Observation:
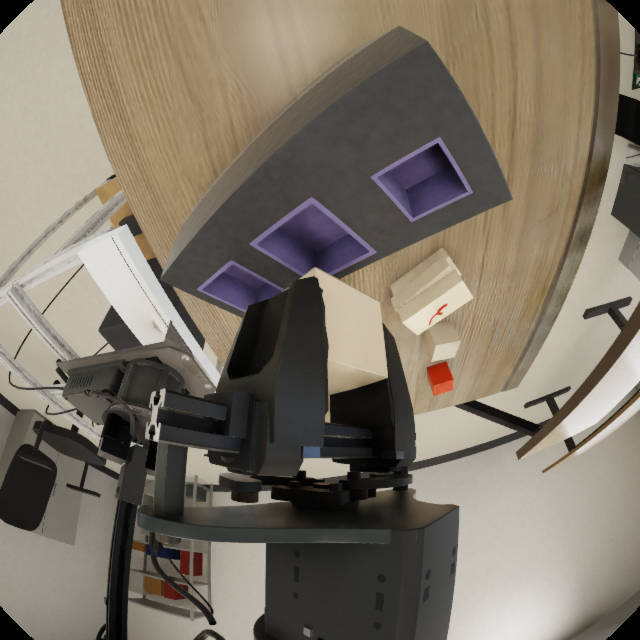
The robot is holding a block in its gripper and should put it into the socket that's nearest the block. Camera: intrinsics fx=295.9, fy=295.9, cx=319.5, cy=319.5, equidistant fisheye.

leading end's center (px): (322, 301)
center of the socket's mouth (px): (313, 247)
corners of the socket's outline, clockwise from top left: (256, 244), (311, 202), (370, 251), (314, 280)
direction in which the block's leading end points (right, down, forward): [-0.01, -0.87, 0.49]
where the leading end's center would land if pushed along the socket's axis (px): (324, 247)
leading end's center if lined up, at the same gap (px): (309, 301)

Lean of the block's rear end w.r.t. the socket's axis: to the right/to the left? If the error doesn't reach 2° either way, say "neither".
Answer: right

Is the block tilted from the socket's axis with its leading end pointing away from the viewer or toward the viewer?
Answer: away

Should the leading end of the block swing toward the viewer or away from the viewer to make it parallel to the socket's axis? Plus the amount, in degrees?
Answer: 2° toward

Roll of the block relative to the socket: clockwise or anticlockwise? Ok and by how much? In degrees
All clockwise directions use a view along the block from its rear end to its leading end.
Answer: 6° anticlockwise

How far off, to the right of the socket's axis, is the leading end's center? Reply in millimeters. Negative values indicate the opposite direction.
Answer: 4.6

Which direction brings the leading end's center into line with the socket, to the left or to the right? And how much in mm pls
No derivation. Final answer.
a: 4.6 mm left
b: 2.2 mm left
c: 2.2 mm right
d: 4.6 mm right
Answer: a
